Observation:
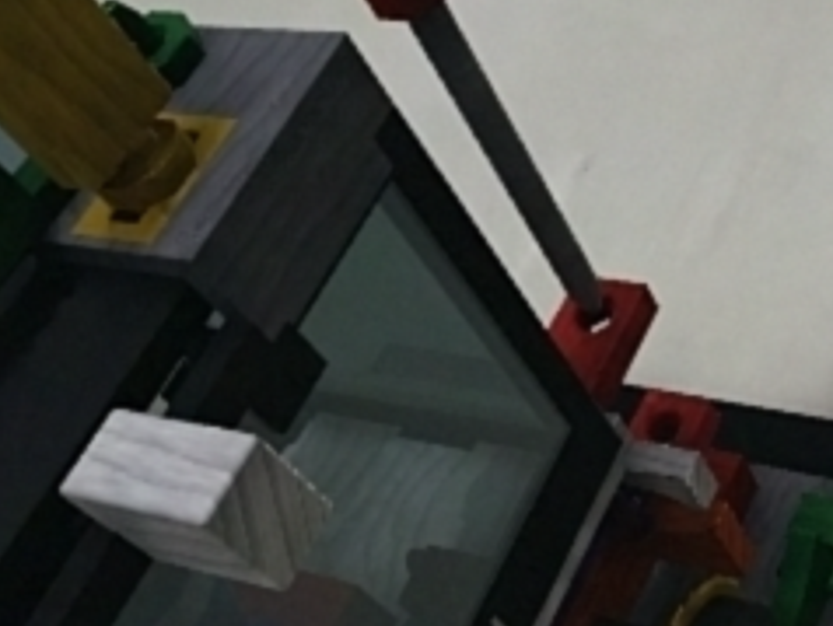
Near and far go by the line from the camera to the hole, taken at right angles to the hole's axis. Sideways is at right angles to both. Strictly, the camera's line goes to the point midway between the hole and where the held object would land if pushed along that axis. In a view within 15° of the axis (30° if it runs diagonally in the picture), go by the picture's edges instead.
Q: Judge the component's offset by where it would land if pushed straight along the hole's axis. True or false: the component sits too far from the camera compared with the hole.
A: False

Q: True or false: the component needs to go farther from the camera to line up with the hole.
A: True

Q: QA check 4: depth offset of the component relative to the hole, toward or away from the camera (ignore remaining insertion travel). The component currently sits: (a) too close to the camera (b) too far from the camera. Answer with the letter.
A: a
